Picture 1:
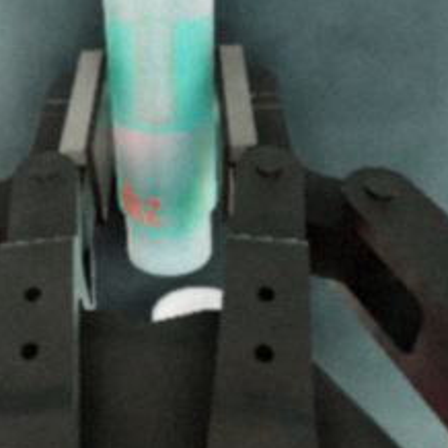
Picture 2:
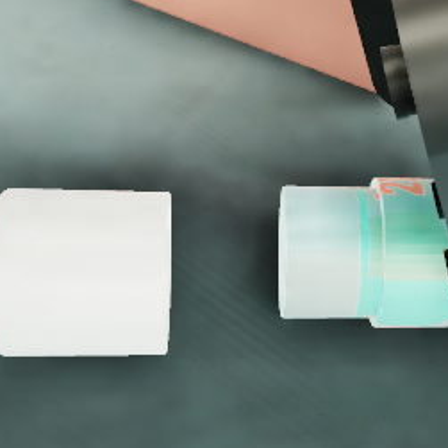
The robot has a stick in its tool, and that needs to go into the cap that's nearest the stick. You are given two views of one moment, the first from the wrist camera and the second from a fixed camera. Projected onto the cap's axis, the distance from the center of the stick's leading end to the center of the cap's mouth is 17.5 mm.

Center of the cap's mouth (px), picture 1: [198, 313]
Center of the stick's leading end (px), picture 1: [169, 252]
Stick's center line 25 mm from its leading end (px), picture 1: [165, 164]
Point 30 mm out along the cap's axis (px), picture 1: [193, 212]
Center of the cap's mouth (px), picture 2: [168, 273]
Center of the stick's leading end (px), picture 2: [281, 251]
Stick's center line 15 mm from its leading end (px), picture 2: [373, 252]
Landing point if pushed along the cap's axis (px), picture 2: [170, 250]
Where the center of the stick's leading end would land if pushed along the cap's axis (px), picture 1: [173, 309]

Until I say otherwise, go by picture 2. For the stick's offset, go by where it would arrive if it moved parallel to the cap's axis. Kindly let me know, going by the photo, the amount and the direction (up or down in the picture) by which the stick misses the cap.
Up, 3.5 mm

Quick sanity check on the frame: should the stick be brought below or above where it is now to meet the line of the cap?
Below

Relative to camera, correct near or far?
Near

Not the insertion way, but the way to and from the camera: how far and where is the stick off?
6.0 mm too far from the camera

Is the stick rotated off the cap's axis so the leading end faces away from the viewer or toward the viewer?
Away
